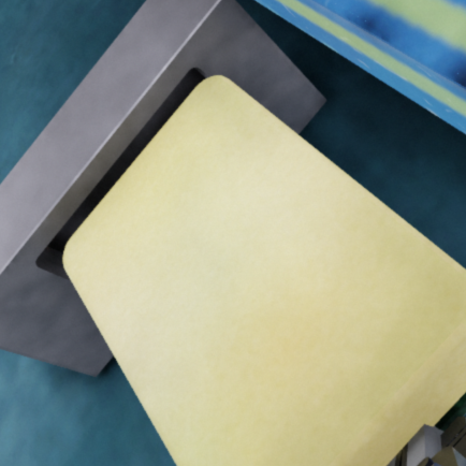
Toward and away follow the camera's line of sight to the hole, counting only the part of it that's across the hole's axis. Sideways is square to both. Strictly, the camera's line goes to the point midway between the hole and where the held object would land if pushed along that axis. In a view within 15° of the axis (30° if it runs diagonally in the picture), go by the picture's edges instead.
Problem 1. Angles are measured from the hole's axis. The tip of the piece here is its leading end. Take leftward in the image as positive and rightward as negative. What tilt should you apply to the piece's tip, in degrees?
2°
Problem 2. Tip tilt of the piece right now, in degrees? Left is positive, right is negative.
-2°
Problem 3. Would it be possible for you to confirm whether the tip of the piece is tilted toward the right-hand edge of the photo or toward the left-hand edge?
It is tilted toward the right-hand edge.
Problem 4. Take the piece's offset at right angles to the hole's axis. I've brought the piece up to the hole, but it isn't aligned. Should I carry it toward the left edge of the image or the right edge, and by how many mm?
The left edge, 4.7 mm
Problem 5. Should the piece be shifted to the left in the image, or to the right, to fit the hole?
It should be shifted to the left.
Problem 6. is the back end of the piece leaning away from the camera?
no
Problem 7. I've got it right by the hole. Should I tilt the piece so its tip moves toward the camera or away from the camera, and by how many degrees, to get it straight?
Tip toward the camera, 5°
